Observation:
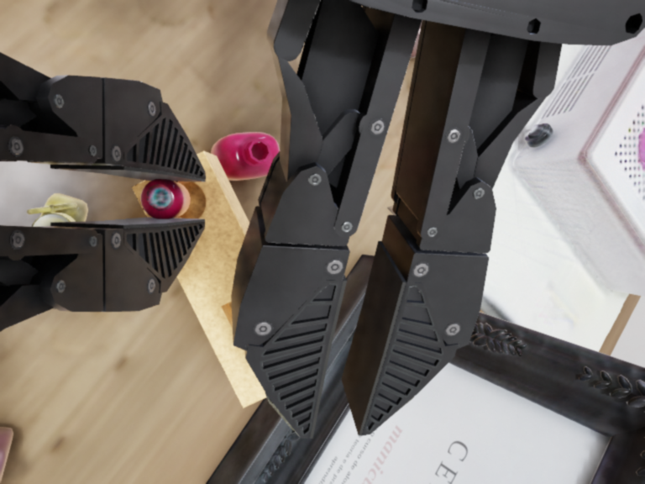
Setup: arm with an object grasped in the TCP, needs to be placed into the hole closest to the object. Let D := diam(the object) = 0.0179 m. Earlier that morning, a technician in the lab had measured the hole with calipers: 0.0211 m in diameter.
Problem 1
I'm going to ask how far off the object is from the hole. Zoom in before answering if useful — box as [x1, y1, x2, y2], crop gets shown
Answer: [110, 140, 230, 260]
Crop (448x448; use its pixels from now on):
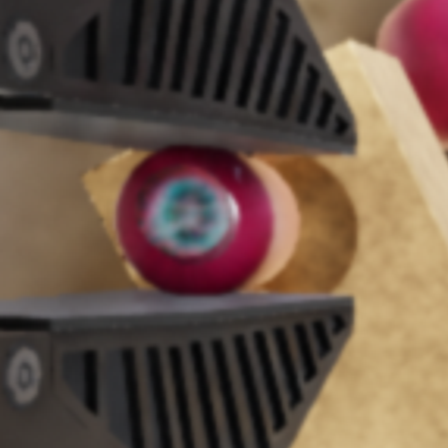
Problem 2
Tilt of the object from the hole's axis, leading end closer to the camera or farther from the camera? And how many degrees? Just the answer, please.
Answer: 13 deg farther
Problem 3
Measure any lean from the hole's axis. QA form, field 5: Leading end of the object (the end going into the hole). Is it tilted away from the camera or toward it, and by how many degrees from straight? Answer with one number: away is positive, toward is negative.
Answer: 13°
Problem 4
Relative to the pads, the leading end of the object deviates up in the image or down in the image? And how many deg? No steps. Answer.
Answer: 0 deg
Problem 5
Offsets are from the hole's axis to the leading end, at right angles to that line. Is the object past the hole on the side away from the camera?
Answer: Yes
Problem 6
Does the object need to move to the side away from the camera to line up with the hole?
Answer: No
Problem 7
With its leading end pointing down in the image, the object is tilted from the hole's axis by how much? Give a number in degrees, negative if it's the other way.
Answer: 0
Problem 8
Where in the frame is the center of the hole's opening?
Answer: (280, 231)
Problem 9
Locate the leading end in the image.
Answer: (229, 222)
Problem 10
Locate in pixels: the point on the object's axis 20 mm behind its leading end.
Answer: (209, 221)
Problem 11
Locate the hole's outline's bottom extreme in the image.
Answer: (279, 310)
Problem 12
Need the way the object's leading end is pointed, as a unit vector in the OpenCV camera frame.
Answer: [-0.20, -0.08, 0.98]
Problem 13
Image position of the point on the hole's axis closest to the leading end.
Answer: (267, 230)
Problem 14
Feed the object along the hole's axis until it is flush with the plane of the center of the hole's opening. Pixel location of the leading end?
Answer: (243, 222)
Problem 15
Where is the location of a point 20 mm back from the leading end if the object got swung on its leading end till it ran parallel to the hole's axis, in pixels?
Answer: (170, 219)
